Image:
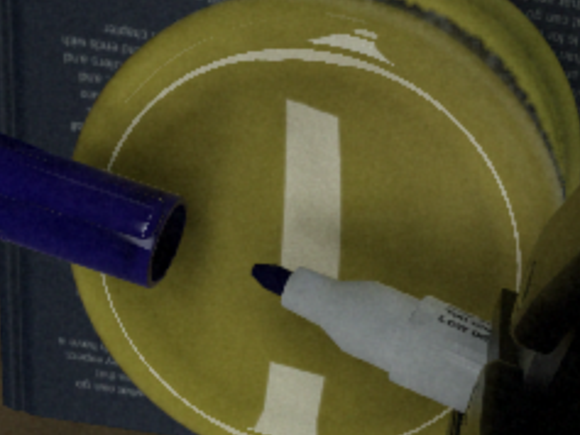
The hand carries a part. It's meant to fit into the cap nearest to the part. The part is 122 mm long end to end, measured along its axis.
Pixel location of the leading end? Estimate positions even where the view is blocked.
[251, 268]
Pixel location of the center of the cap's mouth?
[168, 242]
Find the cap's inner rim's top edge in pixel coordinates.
[182, 204]
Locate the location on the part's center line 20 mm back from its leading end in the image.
[362, 317]
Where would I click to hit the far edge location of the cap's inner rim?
[177, 246]
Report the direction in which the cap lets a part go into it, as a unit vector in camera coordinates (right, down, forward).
[-0.94, -0.32, -0.12]
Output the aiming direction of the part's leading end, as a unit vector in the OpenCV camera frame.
[-0.92, -0.39, 0.08]
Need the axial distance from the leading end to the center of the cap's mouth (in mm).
13
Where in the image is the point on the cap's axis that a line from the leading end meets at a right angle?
[249, 269]
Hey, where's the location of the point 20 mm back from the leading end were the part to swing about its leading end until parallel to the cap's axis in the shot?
[369, 307]
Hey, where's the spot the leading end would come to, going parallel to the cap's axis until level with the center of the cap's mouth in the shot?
[171, 241]
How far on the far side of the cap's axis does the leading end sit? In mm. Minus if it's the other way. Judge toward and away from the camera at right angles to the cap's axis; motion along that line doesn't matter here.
2
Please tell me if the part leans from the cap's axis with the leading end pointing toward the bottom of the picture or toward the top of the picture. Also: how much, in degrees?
5° up
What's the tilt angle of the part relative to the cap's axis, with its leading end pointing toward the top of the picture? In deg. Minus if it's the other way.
5
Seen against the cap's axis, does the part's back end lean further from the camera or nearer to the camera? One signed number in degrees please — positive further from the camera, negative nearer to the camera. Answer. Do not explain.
-11
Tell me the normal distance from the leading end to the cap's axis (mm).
2
